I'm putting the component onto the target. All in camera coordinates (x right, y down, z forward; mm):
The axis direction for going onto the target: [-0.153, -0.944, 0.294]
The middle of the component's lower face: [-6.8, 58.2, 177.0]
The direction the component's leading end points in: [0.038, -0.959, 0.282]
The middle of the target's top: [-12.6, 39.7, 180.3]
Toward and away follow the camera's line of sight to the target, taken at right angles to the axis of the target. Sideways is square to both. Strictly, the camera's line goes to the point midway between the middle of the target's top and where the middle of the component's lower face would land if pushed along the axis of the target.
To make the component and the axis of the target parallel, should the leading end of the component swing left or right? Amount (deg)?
11 deg left
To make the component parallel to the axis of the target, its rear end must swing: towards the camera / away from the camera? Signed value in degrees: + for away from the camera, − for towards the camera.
-1
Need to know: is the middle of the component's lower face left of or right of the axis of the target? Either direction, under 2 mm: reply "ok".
Right
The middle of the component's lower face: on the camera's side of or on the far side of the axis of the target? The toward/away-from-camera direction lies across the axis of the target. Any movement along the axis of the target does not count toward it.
Far side
